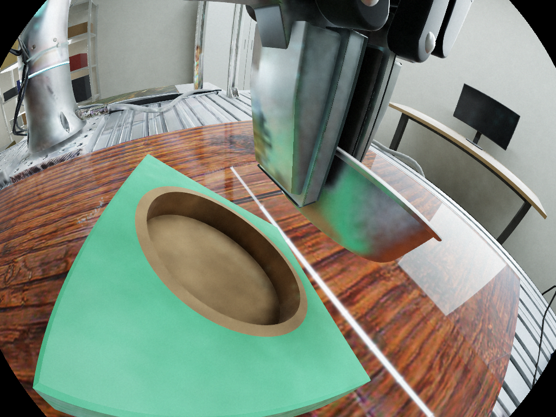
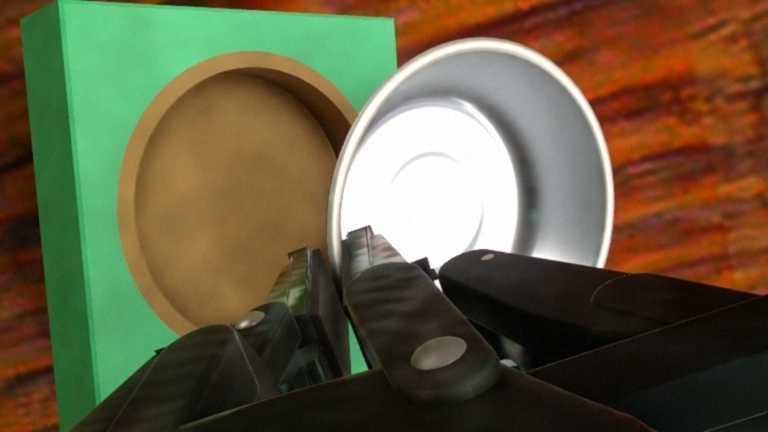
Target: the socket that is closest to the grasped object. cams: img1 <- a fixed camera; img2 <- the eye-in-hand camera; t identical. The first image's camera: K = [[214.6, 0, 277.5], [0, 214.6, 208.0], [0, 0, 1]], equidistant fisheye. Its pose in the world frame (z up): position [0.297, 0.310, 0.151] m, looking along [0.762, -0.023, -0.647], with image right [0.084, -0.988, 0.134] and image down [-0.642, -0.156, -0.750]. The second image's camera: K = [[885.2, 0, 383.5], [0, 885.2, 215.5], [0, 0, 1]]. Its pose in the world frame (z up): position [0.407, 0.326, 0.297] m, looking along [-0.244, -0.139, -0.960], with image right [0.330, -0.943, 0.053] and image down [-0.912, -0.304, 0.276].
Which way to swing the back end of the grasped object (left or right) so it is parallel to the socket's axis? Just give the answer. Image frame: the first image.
Right

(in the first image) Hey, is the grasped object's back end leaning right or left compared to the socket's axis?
Left

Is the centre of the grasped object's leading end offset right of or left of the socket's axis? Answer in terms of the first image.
Right

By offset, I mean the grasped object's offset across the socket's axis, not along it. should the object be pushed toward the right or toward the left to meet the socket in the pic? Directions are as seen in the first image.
toward the left

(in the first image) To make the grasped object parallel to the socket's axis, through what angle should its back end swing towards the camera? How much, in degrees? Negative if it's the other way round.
-9

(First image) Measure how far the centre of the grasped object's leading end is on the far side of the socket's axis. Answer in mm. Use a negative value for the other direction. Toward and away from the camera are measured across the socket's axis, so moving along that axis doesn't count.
13.5

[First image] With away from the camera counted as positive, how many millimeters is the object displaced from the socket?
13.5 mm
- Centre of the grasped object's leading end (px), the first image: [331, 215]
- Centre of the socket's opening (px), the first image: [231, 247]
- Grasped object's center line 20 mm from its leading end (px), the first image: [362, 175]
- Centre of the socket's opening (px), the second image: [265, 205]
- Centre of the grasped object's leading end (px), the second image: [430, 208]
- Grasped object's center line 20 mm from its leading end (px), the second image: [482, 217]
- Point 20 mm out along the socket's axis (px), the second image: [311, 205]
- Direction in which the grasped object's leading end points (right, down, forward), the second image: [-0.52, -0.10, 0.85]
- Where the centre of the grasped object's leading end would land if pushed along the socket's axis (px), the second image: [348, 208]
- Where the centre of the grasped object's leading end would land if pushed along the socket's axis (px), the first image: [281, 271]

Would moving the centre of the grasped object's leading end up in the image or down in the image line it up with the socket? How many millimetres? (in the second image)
Up, 0.8 mm
